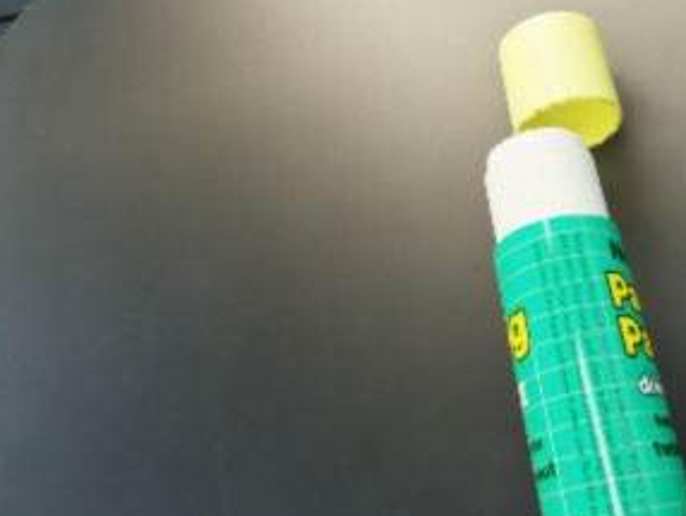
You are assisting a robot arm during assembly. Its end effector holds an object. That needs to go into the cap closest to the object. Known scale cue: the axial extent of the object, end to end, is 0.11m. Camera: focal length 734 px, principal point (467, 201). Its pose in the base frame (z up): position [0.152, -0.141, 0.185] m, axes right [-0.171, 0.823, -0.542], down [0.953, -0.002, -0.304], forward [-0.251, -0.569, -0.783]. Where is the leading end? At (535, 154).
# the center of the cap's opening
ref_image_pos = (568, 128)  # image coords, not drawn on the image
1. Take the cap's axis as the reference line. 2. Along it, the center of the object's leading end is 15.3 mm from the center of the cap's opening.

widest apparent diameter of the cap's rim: 101 px
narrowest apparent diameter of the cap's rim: 50 px
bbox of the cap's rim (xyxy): [519, 99, 617, 153]
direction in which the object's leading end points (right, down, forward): [-0.15, -0.87, 0.46]
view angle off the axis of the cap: 60°
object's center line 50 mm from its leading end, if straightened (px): (577, 349)
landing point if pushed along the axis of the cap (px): (524, 104)
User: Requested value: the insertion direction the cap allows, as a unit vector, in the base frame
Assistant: [-0.93, -0.37, 0.00]
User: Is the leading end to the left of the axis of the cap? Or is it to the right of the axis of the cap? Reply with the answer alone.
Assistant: left
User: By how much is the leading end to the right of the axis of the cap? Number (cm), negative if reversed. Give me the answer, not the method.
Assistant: -1.01
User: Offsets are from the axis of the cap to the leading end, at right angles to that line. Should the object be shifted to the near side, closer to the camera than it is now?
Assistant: No
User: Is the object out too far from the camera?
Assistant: No
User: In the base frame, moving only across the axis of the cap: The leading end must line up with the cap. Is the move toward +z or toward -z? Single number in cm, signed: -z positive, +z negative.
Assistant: 1.98
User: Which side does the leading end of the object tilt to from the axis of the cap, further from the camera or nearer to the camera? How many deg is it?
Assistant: further, 1°
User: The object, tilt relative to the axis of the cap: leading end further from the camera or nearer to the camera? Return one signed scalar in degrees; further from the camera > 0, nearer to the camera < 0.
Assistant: 1
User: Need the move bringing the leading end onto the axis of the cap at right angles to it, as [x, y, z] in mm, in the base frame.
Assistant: [-1.3, 3.1, -19.8]
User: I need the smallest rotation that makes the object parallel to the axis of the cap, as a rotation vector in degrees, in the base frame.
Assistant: [0, 1, -1]
